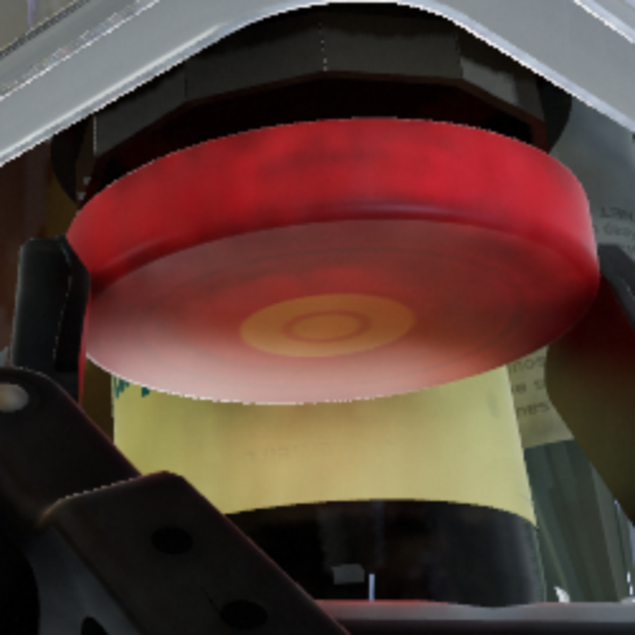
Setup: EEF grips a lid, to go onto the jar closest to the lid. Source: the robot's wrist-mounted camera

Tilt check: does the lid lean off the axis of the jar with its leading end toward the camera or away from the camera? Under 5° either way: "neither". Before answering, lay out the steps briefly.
If it were straight, the lid would be seen about 65° from end-on
It's seen about 66° from end-on
Its back end leans 66 - 65 = 1° away from the camera, so its leading end points toward the camera
So: neither
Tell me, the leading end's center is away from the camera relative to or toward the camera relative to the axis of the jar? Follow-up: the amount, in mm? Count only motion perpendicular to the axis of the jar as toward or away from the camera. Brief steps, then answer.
Leading end at (317, 245), jar at (311, 200)
Gap along the axis ≈ 3.2 mm
Pushed straight on, it lands at (315, 221)
Its miss has a component of 21.5 px away from the camera
Scale that way ≈ 3.52 px/mm
Offset = 21.5 / 3.52 = 6.1 mm
So: Away, 6.1 mm
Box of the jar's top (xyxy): [78, 75, 554, 291]
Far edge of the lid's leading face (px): (328, 333)
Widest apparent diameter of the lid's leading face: 526 px
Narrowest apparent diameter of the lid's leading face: 215 px
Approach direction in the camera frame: [-0.02, -0.89, 0.45]
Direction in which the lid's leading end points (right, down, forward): [-0.01, -0.90, 0.44]
